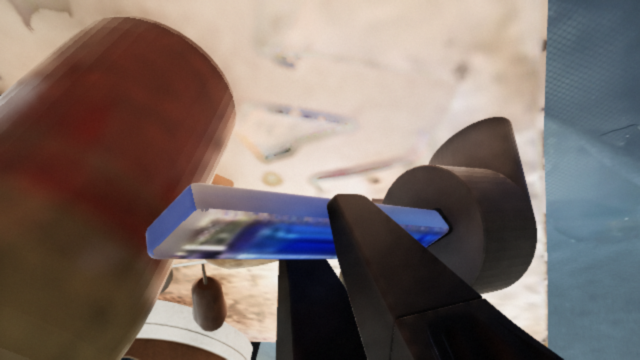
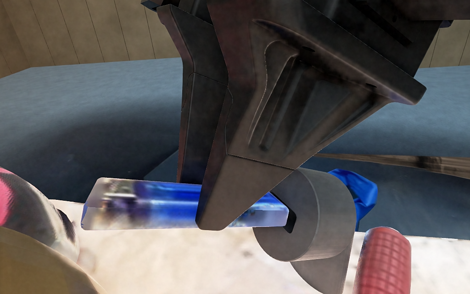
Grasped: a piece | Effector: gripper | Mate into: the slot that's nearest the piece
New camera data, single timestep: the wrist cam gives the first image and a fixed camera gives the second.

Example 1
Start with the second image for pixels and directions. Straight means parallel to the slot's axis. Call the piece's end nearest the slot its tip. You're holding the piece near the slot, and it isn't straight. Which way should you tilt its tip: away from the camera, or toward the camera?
away

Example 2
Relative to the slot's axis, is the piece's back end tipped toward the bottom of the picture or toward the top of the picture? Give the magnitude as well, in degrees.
down, 1 deg

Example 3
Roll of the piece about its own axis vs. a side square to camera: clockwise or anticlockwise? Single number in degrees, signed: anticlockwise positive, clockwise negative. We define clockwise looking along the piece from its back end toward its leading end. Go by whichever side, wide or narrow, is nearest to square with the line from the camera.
-29

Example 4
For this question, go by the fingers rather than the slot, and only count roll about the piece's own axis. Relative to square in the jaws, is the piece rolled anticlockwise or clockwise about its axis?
anticlockwise

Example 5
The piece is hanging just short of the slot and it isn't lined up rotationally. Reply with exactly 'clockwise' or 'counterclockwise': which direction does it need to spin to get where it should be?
clockwise

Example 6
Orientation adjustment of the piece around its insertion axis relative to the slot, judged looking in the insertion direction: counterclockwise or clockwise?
clockwise
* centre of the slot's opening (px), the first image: [423, 232]
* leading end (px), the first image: [423, 235]
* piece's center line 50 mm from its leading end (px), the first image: [291, 228]
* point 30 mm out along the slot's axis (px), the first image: [352, 237]
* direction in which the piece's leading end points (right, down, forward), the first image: [0.82, 0.12, 0.56]
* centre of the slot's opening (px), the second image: [279, 211]
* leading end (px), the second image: [276, 206]
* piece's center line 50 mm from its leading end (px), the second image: [176, 203]
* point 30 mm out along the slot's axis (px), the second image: [229, 208]
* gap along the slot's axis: 2.1 mm
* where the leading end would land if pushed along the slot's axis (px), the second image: [279, 207]
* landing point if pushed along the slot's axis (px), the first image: [428, 235]

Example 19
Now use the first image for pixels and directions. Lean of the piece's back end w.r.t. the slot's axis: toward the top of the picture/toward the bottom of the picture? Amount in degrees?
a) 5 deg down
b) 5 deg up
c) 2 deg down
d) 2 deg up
b

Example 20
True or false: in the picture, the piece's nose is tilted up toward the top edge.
False

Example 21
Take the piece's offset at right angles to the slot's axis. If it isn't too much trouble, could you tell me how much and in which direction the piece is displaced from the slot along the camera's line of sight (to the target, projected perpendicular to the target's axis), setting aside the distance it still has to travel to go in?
1.8 mm toward the camera

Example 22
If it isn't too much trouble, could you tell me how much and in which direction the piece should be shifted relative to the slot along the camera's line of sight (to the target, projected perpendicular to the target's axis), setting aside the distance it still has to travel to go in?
1.8 mm away from the camera
